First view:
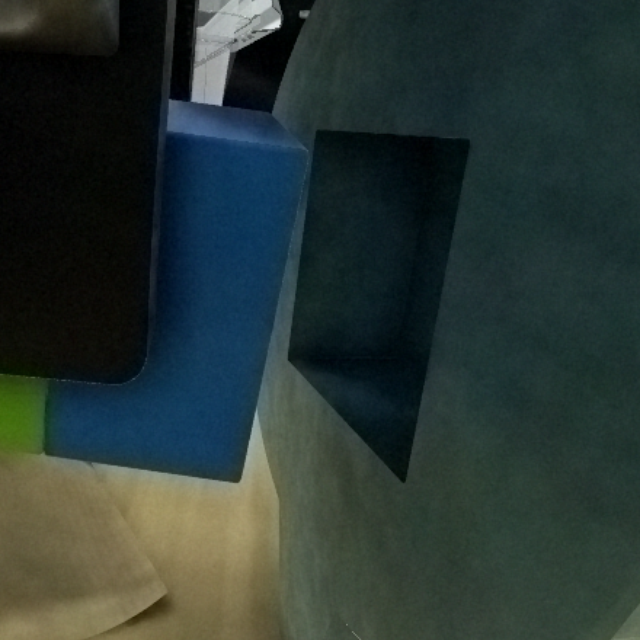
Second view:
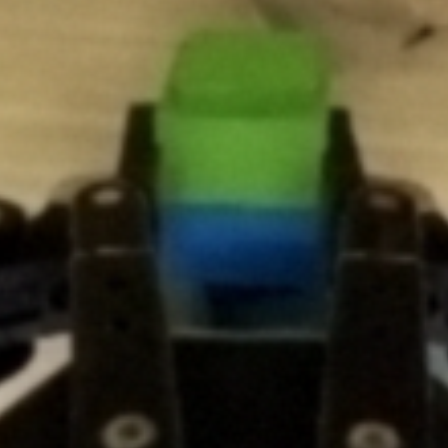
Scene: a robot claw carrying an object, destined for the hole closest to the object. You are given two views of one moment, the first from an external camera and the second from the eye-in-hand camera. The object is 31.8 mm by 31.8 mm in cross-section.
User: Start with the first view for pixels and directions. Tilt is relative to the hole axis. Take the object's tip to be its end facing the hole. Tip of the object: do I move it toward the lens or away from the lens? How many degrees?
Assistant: Away from the lens, 11°
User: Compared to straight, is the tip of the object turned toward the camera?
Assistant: Yes
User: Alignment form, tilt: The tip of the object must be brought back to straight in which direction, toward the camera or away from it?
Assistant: The tip must be brought back 11° away from the camera.
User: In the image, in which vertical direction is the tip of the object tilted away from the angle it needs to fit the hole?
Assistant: Down
